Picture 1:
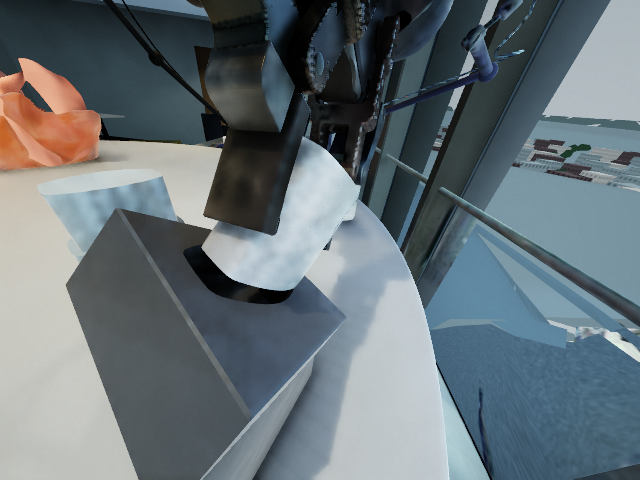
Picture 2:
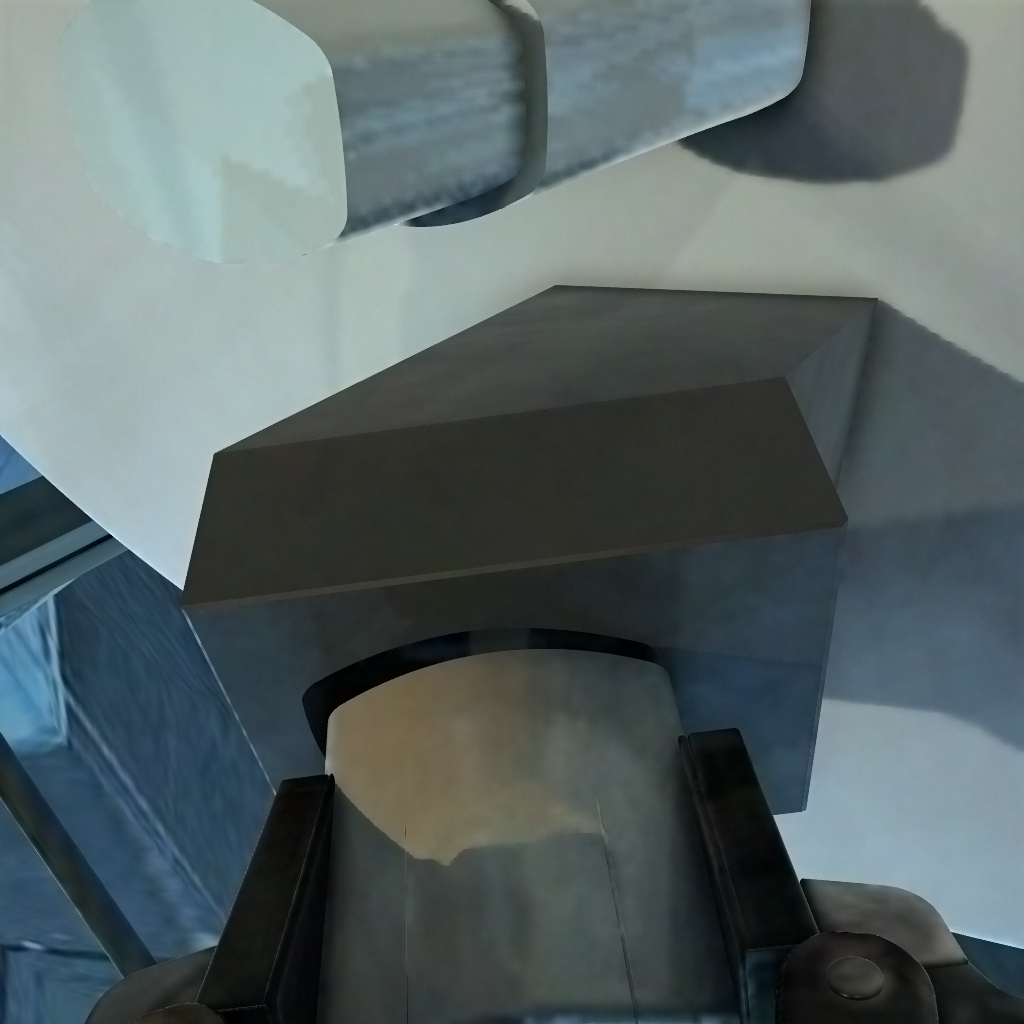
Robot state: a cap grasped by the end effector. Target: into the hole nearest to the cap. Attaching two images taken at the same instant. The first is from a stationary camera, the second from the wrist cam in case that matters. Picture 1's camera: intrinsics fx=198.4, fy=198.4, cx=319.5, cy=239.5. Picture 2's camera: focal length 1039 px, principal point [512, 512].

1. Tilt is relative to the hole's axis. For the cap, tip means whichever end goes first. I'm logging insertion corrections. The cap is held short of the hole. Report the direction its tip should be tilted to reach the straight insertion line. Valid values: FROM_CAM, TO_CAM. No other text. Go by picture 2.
TO_CAM

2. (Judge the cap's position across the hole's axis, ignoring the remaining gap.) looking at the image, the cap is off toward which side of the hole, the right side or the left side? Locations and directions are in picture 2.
the right side

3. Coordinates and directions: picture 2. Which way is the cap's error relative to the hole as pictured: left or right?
Right
